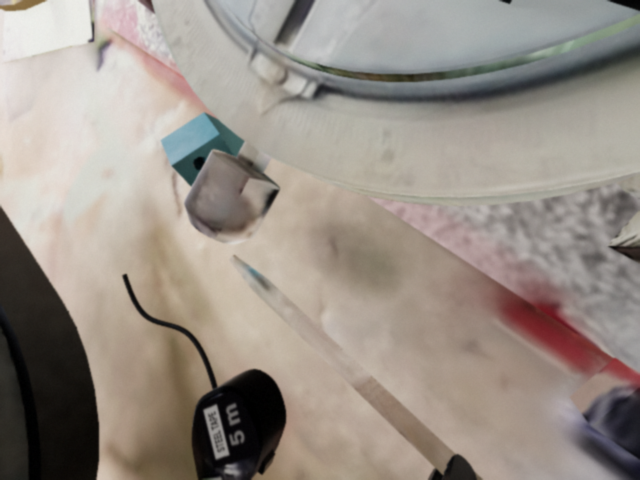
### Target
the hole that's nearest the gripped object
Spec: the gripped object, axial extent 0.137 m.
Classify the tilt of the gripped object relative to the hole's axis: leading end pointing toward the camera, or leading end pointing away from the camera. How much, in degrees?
14° toward
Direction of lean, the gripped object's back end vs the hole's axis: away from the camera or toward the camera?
away
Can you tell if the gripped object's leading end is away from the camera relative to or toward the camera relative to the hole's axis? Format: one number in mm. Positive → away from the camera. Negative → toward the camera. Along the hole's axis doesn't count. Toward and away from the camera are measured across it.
+6.1
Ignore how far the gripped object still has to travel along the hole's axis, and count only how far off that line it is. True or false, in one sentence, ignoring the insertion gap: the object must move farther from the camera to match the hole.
False, it must not move farther from the camera.
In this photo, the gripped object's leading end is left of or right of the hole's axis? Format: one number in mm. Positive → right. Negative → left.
-8.2
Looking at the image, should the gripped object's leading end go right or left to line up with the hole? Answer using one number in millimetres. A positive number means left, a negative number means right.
-8.2
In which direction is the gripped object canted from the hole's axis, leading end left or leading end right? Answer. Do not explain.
left
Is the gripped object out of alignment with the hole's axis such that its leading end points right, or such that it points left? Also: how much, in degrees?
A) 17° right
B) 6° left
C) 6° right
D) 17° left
D
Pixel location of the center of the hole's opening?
(200, 163)
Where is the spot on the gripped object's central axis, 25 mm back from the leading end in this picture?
(267, 291)
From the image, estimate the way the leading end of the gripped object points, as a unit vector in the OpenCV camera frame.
[-0.74, -0.59, 0.32]
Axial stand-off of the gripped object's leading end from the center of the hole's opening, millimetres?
80.7 mm
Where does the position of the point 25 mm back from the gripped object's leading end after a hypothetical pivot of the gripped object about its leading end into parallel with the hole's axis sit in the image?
(250, 295)
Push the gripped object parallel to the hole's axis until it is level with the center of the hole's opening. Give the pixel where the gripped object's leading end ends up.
(192, 176)
